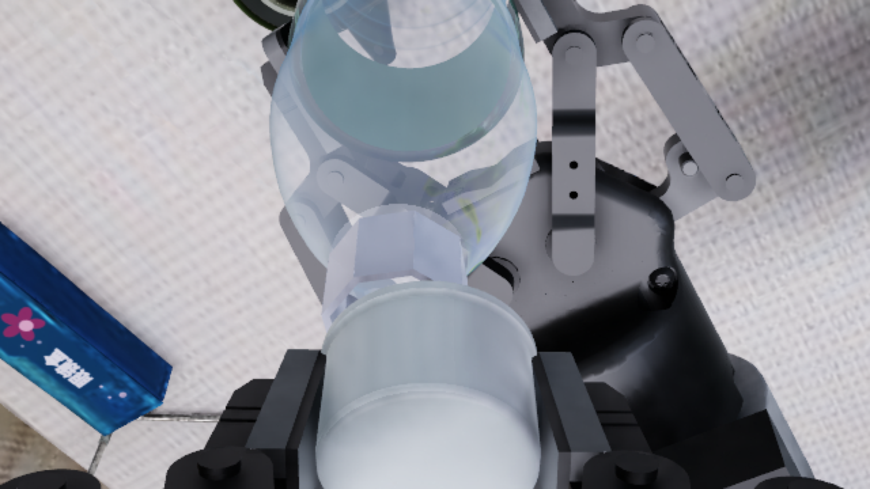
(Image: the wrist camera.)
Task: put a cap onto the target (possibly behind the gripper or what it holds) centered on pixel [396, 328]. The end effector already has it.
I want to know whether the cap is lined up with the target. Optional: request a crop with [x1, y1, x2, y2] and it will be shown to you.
[280, 89, 680, 489]
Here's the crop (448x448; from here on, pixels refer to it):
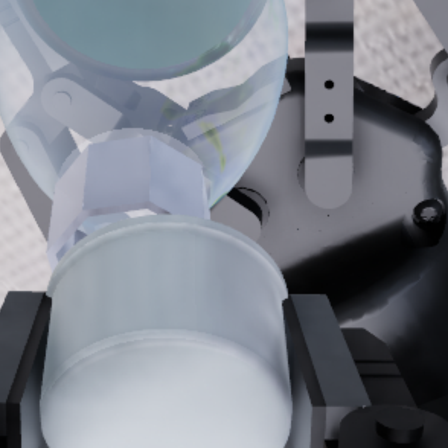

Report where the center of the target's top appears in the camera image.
(130, 267)

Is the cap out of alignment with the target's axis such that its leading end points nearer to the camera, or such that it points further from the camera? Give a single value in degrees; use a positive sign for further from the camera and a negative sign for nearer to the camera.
-1

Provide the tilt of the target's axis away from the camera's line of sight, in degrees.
42

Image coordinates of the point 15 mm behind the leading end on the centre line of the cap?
(166, 387)

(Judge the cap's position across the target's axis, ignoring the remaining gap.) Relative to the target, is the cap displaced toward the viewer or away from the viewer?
Toward the viewer

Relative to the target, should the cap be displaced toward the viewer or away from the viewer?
Away from the viewer

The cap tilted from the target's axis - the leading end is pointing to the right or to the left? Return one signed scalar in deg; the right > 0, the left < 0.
0

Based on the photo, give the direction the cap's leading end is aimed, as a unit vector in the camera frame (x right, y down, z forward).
[0.00, -0.61, 0.79]

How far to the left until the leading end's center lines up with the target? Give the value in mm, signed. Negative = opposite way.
5.5

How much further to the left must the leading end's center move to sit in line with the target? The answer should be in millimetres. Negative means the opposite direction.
5.5

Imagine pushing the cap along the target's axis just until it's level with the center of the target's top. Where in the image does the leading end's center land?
(167, 223)

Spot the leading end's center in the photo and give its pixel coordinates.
(167, 306)

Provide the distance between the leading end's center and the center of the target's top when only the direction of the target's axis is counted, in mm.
18.3

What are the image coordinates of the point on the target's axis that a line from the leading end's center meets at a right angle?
(127, 351)

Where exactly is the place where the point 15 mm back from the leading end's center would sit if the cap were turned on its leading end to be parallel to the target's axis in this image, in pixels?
(167, 386)
